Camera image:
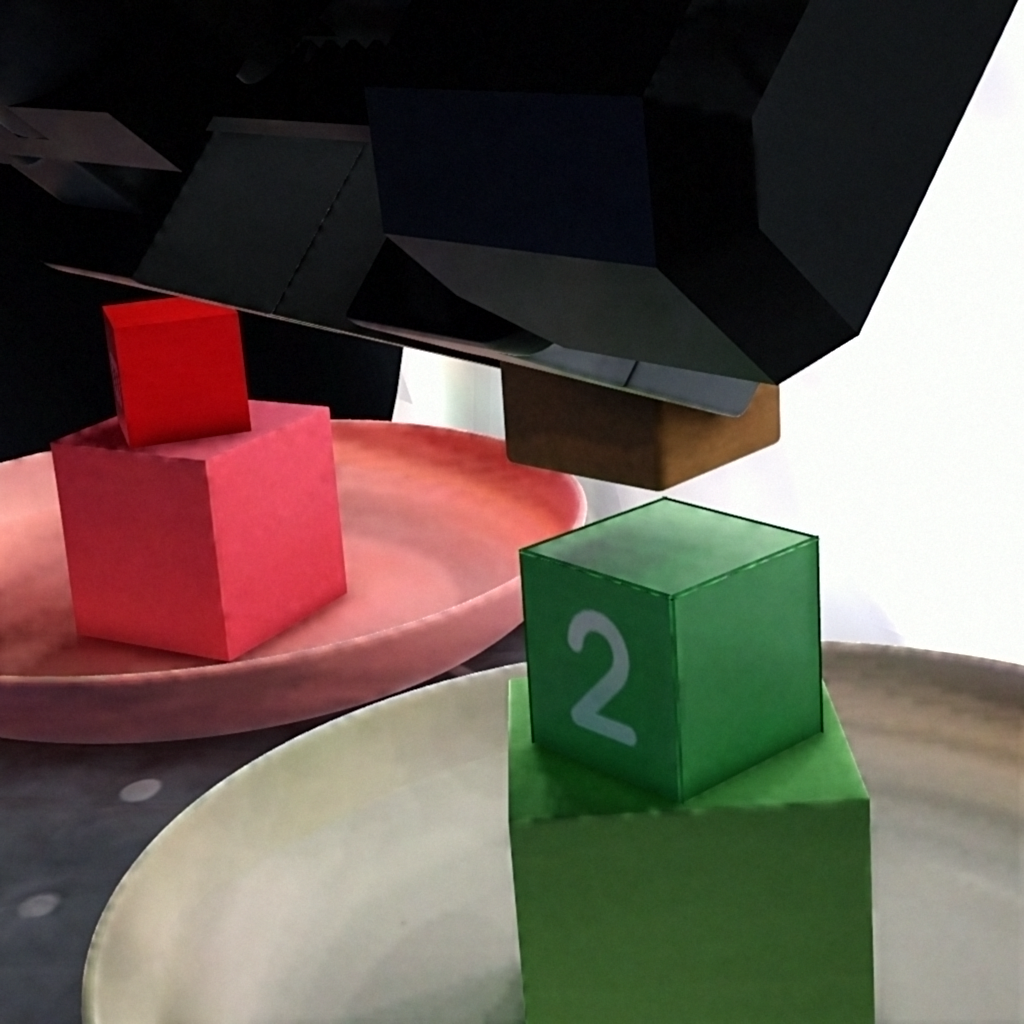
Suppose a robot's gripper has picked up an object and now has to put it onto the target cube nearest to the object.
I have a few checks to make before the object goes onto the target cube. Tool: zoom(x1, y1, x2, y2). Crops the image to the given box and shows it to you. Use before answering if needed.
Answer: zoom(480, 280, 1000, 800)
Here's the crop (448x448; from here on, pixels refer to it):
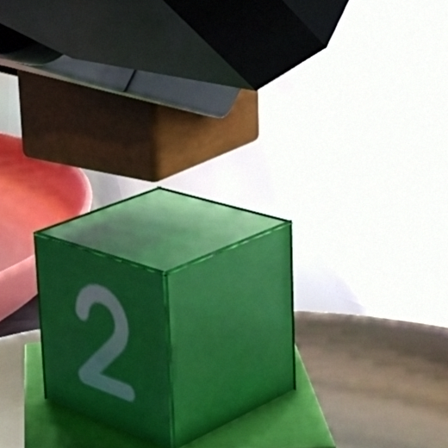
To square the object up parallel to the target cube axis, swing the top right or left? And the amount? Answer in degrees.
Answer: 0 degrees
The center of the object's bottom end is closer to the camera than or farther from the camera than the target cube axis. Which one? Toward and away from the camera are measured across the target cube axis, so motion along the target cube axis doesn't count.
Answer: Farther
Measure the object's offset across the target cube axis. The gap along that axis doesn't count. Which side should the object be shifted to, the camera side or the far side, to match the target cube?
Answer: The camera side, 8.5 mm.
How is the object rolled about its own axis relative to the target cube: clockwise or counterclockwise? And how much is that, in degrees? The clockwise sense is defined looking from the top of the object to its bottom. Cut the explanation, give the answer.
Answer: 6 degrees counterclockwise
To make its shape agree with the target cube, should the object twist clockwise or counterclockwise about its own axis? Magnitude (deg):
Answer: 6 degrees clockwise
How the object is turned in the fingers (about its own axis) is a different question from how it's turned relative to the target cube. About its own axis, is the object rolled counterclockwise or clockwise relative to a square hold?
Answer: Counterclockwise
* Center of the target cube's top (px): [161, 228]
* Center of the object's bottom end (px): [141, 149]
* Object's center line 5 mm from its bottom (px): [140, 121]
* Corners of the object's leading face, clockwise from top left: [19, 158], [129, 118], [263, 141], [155, 186]
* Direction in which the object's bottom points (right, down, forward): [0.06, 0.95, 0.31]
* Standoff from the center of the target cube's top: 11.1 mm
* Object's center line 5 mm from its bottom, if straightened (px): [140, 121]
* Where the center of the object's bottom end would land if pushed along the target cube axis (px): [144, 212]
